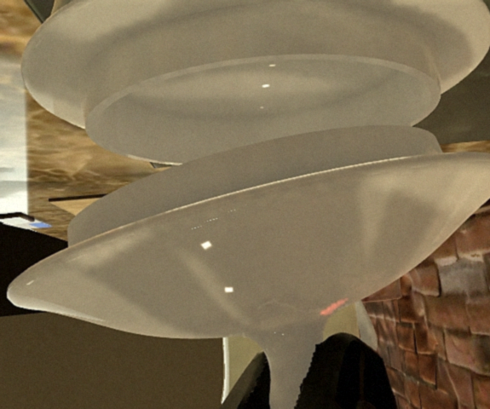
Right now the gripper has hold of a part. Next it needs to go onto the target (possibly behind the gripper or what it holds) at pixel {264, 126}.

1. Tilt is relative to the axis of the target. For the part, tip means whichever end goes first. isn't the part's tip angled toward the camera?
no
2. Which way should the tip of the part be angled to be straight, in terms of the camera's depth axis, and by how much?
Toward the camera, 2°
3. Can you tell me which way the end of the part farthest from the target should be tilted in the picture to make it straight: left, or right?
Left
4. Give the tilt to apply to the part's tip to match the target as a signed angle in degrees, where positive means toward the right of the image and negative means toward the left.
+8°
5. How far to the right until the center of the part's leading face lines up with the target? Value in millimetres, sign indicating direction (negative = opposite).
3.1
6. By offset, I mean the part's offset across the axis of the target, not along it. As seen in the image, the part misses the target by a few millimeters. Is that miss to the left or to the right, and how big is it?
To the left, 3.1 mm
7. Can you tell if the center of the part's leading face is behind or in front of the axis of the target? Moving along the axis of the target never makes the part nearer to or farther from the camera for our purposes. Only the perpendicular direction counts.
In front
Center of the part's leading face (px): (257, 196)
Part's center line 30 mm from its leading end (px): (292, 340)
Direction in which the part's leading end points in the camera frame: [-0.24, -0.95, 0.19]
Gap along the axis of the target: 16.3 mm
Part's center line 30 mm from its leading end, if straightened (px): (270, 343)
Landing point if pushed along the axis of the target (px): (250, 121)
